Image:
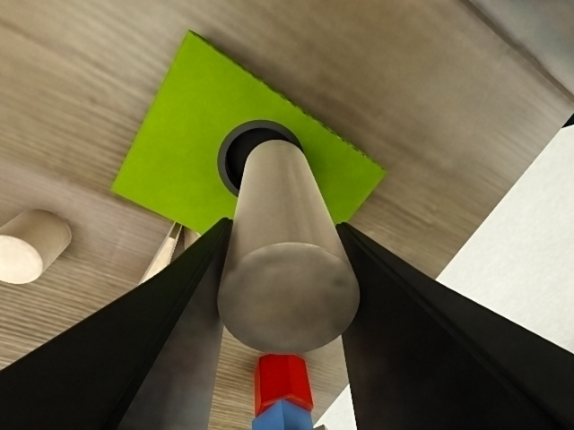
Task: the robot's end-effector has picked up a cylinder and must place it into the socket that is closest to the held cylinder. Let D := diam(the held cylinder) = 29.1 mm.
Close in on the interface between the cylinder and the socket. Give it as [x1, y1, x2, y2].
[130, 90, 420, 380]
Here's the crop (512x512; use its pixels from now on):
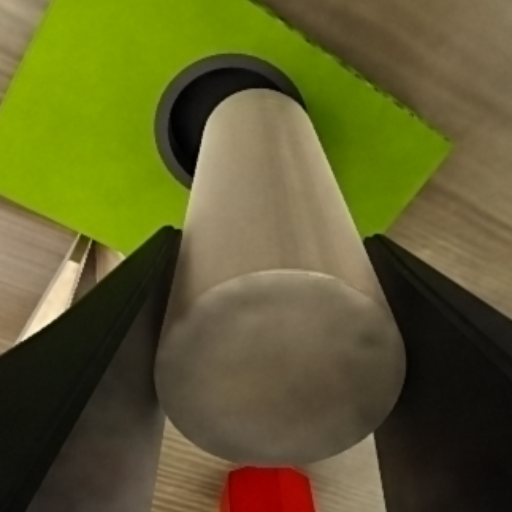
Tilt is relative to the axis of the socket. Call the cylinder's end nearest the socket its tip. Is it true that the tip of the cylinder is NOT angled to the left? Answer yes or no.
yes
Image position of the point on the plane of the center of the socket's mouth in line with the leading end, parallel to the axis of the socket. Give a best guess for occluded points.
(257, 138)
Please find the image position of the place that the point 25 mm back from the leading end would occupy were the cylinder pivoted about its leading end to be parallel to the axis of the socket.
(268, 180)
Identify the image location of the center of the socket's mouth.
(232, 132)
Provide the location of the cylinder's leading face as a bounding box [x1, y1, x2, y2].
[203, 88, 315, 195]
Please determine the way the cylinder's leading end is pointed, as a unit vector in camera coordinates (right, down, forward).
[-0.06, -0.43, 0.90]
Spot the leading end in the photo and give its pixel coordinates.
(259, 144)
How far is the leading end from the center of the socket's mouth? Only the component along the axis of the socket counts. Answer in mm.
4.4 mm
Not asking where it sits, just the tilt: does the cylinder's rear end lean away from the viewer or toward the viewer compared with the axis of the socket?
Toward
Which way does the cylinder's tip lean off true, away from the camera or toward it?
Away
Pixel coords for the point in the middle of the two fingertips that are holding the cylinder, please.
(265, 247)
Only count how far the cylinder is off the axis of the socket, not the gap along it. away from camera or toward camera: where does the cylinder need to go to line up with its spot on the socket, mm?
toward camera, 3.2 mm
